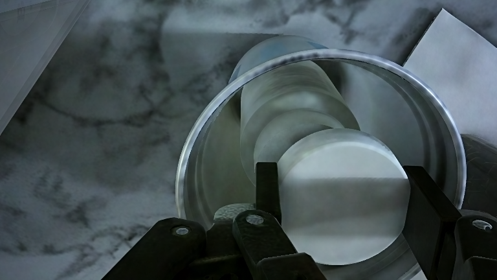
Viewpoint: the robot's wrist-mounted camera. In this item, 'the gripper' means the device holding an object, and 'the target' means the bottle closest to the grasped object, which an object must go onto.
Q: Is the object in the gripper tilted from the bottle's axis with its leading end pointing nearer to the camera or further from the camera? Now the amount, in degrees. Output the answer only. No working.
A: 0°
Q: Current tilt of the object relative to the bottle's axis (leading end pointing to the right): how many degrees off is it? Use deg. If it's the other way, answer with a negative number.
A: 0
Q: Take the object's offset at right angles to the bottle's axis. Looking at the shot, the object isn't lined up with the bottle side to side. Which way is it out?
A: Right
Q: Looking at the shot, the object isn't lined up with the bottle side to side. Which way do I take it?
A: Left
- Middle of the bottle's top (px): [307, 173]
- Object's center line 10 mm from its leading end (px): [340, 203]
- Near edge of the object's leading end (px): [316, 131]
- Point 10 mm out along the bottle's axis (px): [311, 185]
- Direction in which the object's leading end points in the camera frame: [0.00, -0.37, 0.93]
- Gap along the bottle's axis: 13.1 mm
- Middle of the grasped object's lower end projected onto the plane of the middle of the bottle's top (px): [329, 173]
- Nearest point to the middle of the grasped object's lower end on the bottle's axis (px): [312, 189]
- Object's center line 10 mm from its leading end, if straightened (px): [340, 203]
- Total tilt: 0°
